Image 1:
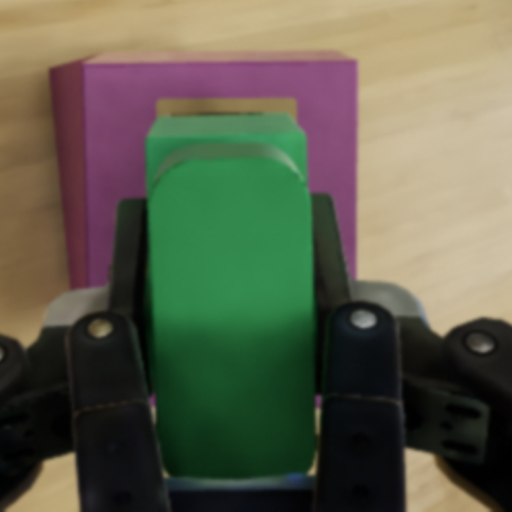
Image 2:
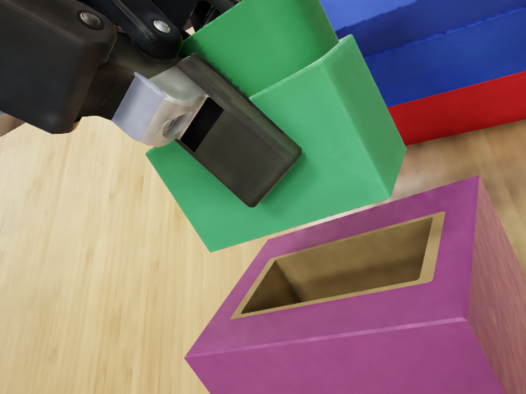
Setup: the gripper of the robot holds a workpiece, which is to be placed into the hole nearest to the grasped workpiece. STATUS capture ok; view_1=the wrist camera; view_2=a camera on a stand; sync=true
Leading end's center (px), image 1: [226, 248]
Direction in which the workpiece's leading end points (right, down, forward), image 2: [0.49, 0.83, 0.27]
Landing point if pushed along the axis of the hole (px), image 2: [340, 264]

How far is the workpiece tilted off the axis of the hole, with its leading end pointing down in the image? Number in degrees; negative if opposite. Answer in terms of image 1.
1
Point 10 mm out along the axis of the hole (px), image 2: [318, 243]

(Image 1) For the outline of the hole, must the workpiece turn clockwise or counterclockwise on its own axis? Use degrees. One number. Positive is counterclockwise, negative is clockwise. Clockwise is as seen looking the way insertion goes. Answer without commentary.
-1

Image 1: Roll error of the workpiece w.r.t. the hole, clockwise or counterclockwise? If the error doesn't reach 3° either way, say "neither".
neither
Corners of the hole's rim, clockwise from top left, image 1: [163, 113], [289, 112], [289, 353], [167, 353]
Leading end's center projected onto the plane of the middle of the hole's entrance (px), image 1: [225, 223]
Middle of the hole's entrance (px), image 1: [227, 234]
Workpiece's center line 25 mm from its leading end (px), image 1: [228, 277]
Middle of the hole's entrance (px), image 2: [332, 267]

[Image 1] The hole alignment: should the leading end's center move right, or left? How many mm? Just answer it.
0.5 mm right
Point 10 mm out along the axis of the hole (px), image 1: [227, 244]

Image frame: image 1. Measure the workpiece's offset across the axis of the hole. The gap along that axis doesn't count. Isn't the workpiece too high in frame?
Yes

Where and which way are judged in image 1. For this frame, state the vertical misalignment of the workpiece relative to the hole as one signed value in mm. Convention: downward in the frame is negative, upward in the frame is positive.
+2.9 mm
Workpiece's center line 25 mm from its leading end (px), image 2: [265, 133]
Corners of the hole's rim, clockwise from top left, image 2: [275, 259], [433, 216], [419, 279], [239, 314]
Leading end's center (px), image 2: [304, 202]

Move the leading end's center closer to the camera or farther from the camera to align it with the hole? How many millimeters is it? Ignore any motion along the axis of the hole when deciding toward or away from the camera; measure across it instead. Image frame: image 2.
1.2 mm farther

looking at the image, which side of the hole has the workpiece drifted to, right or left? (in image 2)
right

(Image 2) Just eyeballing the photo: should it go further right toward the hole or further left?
It should go further left.
